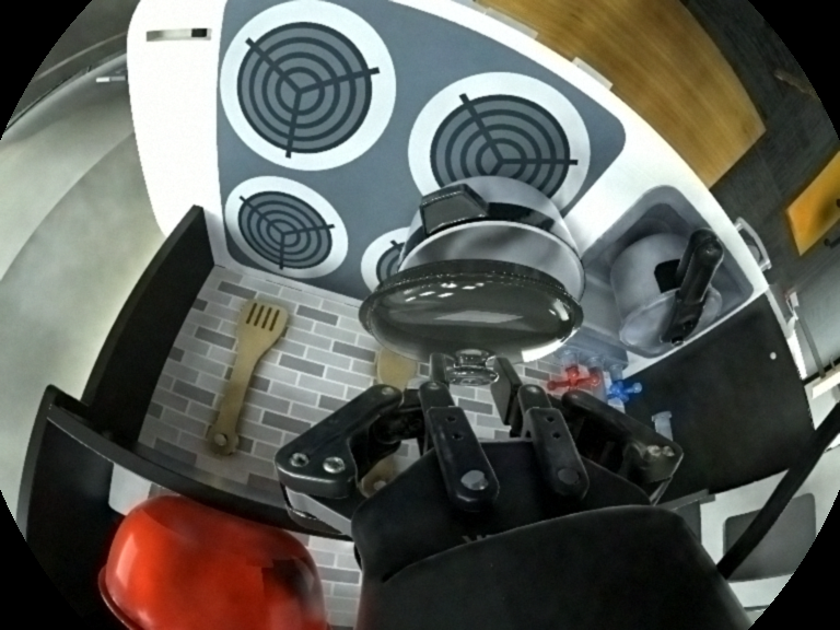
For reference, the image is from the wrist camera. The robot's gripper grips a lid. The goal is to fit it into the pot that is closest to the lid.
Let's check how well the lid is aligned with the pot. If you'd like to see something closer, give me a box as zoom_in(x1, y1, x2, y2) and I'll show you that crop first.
zoom_in(240, 70, 670, 500)
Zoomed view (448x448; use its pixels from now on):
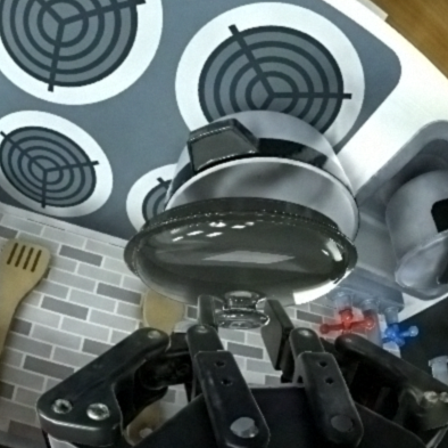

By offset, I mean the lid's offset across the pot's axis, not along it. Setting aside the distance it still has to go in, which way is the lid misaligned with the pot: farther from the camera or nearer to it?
Nearer

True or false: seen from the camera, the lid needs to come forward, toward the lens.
False

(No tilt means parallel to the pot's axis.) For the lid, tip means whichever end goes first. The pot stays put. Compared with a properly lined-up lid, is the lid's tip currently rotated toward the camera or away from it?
The tip is rotated 12° toward the camera.

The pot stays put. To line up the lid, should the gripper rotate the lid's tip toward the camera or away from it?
Rotate the tip 12° away from the camera.

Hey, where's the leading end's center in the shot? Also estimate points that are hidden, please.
[240, 252]

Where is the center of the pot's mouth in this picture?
[261, 236]

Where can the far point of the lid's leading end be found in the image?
[243, 284]

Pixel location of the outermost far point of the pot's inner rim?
[260, 284]

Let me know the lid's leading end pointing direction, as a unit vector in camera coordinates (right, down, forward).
[0.06, -0.92, 0.38]

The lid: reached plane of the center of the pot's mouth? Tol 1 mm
No

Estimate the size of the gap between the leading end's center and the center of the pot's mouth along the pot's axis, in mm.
23.4

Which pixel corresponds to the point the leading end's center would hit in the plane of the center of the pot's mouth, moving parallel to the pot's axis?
[240, 219]
